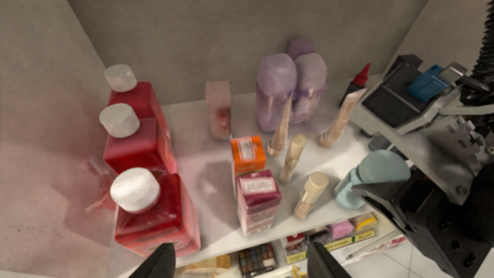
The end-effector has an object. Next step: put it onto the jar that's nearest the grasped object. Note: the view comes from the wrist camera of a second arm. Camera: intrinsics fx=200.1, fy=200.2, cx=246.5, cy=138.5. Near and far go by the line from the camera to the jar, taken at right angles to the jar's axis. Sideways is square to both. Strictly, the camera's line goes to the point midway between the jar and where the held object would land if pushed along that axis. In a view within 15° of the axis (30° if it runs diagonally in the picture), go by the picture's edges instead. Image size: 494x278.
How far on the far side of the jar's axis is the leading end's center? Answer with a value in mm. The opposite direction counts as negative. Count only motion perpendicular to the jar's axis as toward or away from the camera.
-20.8
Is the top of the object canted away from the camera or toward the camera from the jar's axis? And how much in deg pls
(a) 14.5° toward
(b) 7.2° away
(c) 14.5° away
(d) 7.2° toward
a
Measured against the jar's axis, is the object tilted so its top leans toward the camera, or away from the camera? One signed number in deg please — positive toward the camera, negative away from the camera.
14.5
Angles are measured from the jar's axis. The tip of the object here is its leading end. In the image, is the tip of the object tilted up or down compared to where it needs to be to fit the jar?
up
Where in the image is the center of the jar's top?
[369, 175]
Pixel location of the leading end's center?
[379, 173]
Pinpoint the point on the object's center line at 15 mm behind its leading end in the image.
[386, 169]
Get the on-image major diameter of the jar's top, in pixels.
33 px
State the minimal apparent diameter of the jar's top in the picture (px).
21 px
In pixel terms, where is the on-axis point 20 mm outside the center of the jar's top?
[377, 166]
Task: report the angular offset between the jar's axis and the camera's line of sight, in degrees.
42.8°
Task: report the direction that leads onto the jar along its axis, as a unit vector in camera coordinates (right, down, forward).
[-0.03, 0.63, 0.77]
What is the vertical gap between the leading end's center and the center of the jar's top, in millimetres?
34.3 mm
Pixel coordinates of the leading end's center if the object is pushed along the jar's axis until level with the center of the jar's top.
[364, 187]
